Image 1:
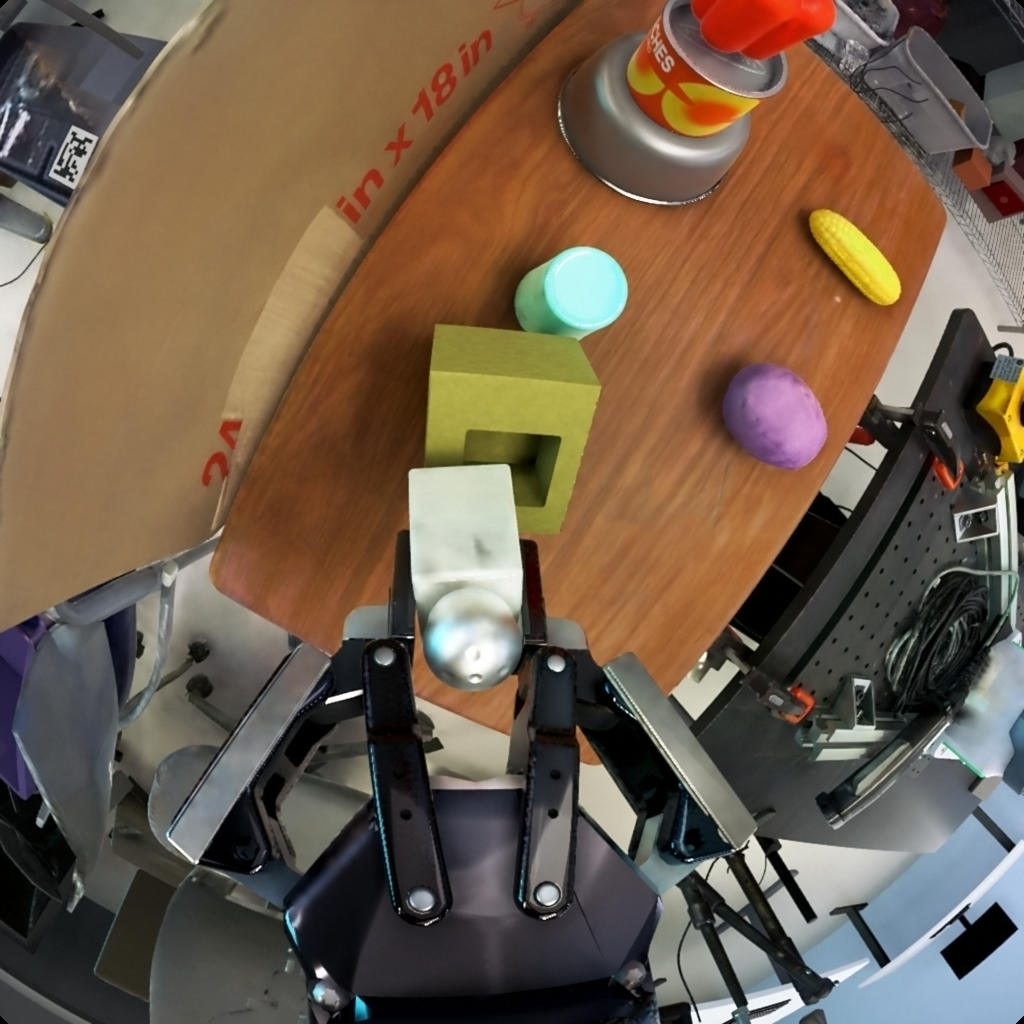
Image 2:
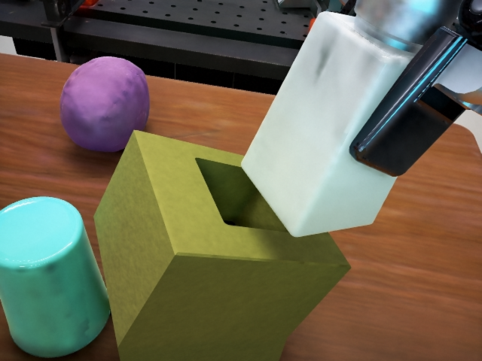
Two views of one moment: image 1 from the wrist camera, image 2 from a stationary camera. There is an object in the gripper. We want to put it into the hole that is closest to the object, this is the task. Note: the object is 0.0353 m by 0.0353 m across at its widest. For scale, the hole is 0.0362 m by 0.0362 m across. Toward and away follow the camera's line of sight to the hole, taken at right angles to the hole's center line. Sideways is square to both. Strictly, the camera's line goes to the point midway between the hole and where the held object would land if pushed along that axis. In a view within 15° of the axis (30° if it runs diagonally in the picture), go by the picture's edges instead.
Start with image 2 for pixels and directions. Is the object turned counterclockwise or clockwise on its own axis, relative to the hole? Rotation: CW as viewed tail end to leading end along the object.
Counterclockwise
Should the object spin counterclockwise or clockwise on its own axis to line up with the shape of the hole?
Clockwise
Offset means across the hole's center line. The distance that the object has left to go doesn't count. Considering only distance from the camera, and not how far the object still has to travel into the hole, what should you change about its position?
Move it farther from the camera
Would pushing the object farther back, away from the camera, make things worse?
No
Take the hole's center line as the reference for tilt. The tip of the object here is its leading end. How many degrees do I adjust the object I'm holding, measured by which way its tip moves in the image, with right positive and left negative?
-8°
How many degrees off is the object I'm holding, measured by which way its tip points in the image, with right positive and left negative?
8°
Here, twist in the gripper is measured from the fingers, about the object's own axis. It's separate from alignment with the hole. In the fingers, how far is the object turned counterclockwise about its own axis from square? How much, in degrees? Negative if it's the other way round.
9
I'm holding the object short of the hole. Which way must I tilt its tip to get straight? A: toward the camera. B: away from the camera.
A
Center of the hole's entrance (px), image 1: (508, 471)
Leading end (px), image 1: (461, 508)
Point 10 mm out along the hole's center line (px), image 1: (510, 487)
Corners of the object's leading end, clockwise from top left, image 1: (408, 467), (509, 462), (509, 545), (417, 550)
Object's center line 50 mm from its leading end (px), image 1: (468, 599)
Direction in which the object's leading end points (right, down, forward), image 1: [-0.12, -0.52, 0.85]
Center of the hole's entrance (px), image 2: (248, 195)
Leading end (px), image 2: (305, 195)
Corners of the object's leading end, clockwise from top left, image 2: (238, 165), (314, 161), (373, 225), (292, 239)
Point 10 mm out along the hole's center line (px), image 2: (261, 175)
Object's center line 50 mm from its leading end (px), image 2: (376, 60)
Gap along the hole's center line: 18 mm
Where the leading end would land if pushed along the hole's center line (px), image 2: (277, 231)
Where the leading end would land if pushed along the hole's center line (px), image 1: (460, 478)
